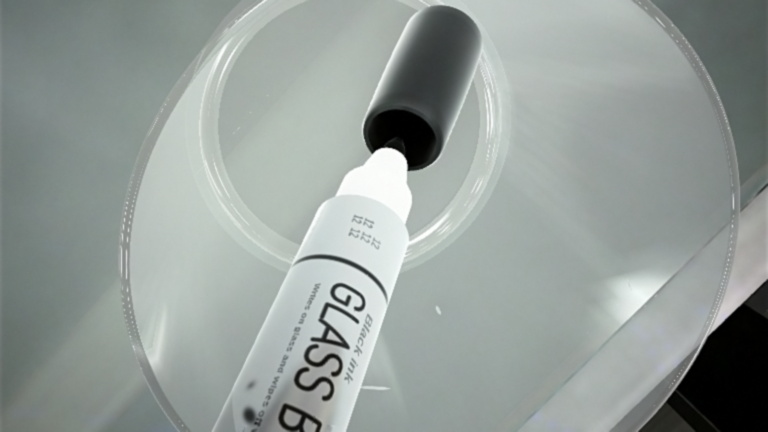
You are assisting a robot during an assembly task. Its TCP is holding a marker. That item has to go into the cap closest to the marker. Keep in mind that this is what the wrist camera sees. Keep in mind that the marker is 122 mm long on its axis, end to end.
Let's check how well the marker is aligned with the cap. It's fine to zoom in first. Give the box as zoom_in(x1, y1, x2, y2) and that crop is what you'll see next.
zoom_in(320, 70, 510, 260)
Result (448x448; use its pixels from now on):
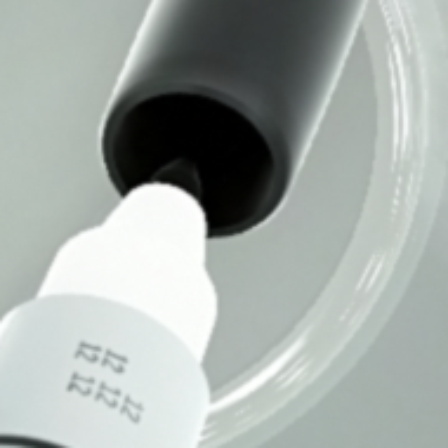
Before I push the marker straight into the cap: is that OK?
Yes. It's lined up and straight, so guide it straight in.
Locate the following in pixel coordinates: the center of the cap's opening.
(193,162)
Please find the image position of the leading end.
(185,165)
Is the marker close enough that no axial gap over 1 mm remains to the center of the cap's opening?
No
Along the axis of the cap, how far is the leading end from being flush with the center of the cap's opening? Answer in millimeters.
3 mm
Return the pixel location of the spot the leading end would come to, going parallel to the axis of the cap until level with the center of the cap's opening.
(194,144)
